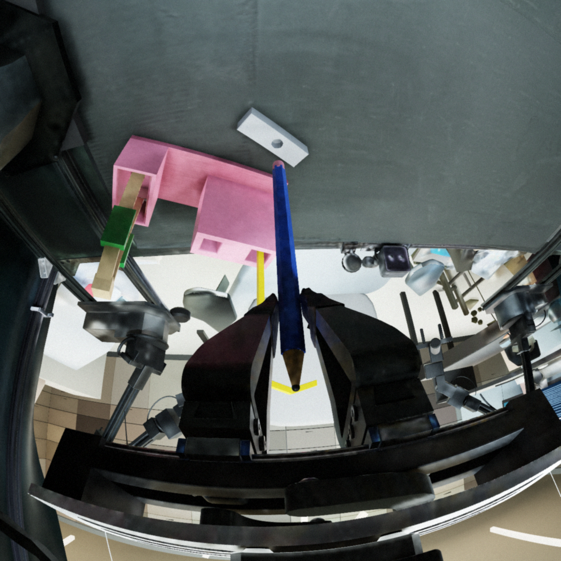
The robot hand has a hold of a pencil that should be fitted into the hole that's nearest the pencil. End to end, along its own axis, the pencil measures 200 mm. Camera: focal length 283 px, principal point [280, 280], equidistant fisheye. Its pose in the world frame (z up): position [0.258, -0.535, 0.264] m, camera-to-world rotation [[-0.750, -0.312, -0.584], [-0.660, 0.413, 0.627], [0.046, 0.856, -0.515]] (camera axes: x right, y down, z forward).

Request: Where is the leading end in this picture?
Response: [278, 164]
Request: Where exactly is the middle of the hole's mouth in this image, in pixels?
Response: [277, 143]
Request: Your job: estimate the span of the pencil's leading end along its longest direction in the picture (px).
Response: 12 px
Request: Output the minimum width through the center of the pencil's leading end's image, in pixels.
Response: 10 px
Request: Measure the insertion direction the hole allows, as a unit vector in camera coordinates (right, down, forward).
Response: [-0.05, -0.86, 0.52]
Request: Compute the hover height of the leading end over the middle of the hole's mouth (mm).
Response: 33.6 mm
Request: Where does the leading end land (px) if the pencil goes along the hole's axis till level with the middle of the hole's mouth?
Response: [276, 145]
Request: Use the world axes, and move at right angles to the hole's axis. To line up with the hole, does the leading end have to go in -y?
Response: Yes
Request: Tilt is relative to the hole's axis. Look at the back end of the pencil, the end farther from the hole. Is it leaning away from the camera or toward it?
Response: Toward it
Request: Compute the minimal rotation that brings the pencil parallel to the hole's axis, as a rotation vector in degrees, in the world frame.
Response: [-7, -6, 0]
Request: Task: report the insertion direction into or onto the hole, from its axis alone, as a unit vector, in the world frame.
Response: [0.00, 0.00, -1.00]
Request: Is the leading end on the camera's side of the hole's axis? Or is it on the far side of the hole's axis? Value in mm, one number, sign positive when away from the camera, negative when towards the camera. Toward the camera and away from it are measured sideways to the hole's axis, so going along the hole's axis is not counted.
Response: 2.6
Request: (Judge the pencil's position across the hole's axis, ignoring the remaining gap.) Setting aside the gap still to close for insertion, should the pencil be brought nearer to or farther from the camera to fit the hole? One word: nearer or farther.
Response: nearer
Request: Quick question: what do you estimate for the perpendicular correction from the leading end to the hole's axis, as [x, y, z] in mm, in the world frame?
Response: [1.5, -2.2, 0.0]
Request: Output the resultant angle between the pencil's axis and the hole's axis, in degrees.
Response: 10°
